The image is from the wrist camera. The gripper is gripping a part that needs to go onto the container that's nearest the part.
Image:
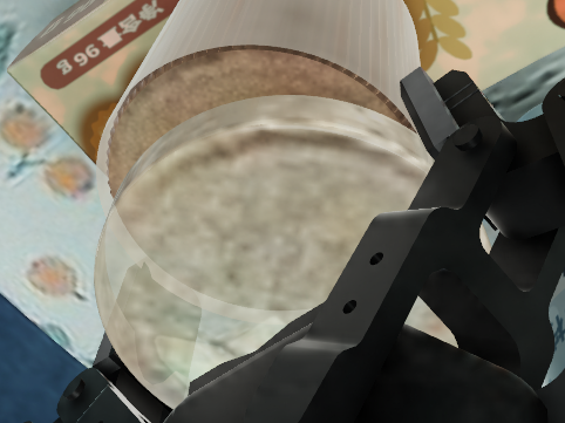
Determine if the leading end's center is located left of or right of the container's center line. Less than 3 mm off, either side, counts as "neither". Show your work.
Leading end at (289, 266), container at (260, 192)
Gap along the axis ≈ 16.6 mm
Pushed straight on, it lands at (296, 219)
Its miss has a component of 40.8 px right
Scale that way ≈ 4.34 px/mm
Offset = 40.8 / 4.34 = 9.4 mm
Final answer: right
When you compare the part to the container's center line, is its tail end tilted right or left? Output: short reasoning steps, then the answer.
Leading end at (289, 266)
10 mm back along its center line: (289, 296)
If it were straight, that would be at (285, 299)
The difference has a component of 3.9 px right
At about 4.96 px/mm, that's 3.9 / 4.96 = 0.8 mm
Its tail end leans asin(0.8 / 10) = 5° that way, so its leading end points left
Final answer: right
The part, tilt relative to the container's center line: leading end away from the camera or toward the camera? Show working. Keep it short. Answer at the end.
If it were straight, the part would be seen about 41° from end-on
It's seen about 36° from end-on
Its tail end leans 41 - 36 = 5° toward the camera, so its leading end points away from the camera
Final answer: away
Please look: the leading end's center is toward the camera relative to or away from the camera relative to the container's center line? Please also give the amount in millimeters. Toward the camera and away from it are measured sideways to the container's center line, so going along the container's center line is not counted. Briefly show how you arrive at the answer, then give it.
Leading end at (289, 266), container at (260, 192)
Gap along the axis ≈ 16.6 mm
Pushed straight on, it lands at (296, 219)
Its miss has a component of 19.4 px away from the camera
Scale that way ≈ 3.45 px/mm
Offset = 19.4 / 3.45 = 5.6 mm
Final answer: away, 5.6 mm
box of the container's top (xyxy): [106, 47, 426, 311]
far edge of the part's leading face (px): (263, 405)
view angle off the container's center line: 37°
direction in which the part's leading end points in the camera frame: [0.12, -0.41, 0.90]
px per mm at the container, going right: 4.3
